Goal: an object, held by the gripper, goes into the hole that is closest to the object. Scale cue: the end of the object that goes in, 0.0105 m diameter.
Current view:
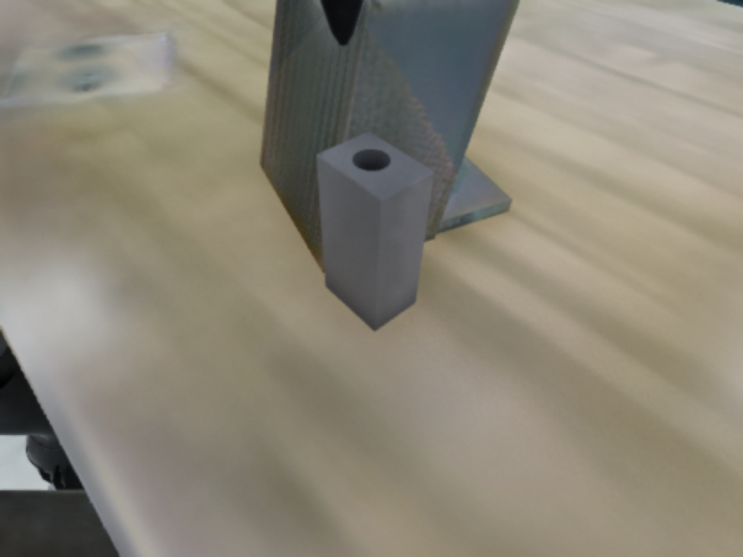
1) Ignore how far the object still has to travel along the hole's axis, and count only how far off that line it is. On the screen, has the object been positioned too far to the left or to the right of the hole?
It has been positioned too far to the left.

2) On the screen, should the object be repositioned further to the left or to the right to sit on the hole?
It should be repositioned further to the right.

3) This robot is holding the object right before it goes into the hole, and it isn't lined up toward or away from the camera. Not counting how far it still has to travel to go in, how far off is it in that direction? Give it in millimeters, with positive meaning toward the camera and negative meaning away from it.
+1.6 mm

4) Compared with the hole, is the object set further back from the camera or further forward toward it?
Further forward
